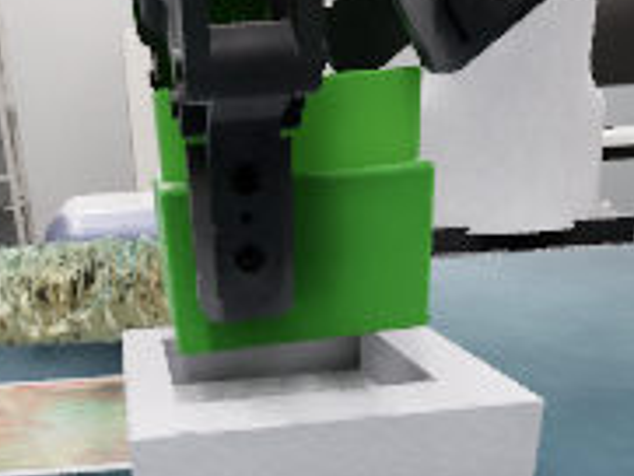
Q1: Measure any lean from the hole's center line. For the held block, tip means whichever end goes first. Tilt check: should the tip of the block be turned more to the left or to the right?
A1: left

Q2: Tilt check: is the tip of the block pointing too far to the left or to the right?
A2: right

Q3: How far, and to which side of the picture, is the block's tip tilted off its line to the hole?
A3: 2° to the right

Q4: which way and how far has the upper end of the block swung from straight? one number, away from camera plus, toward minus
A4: -2°
